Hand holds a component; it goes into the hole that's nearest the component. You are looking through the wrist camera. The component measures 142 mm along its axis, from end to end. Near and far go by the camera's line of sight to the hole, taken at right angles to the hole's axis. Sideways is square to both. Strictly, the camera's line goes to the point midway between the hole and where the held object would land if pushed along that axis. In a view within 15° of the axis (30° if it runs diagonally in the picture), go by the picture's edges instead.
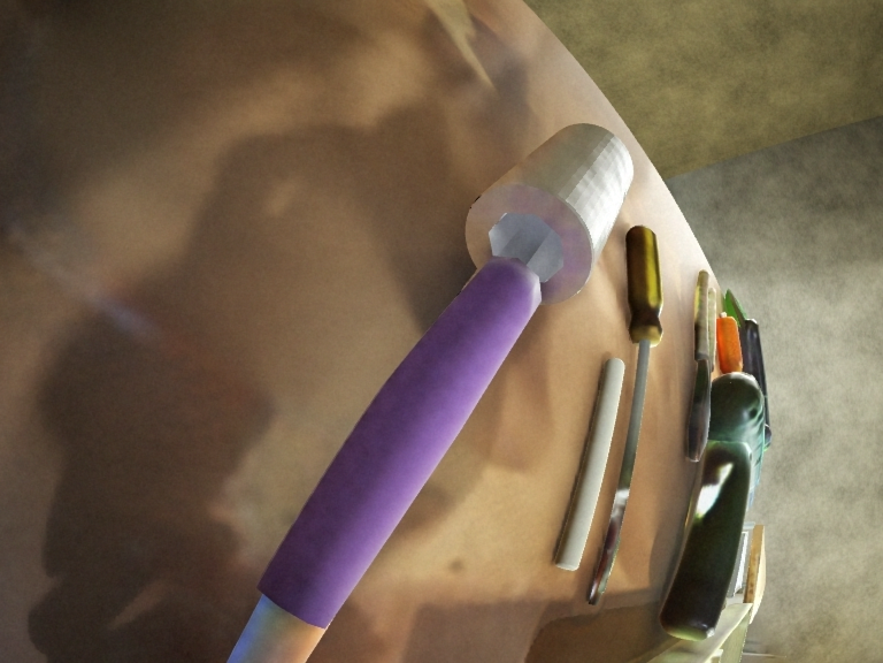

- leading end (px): [510, 284]
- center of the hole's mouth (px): [525, 248]
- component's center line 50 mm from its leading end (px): [339, 513]
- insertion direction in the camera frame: [0.51, -0.61, 0.61]
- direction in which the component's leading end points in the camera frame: [0.50, -0.61, 0.61]
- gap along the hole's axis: 2 mm
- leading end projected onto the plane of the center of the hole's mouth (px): [513, 280]
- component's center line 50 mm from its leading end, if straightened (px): [337, 512]
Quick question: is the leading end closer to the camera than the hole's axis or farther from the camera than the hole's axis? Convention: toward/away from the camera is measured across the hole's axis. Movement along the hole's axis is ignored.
farther
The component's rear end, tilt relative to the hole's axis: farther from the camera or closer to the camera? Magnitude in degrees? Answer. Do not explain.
0°
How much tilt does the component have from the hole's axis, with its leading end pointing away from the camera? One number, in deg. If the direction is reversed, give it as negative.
0
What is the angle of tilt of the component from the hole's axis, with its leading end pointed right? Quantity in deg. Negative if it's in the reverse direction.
0
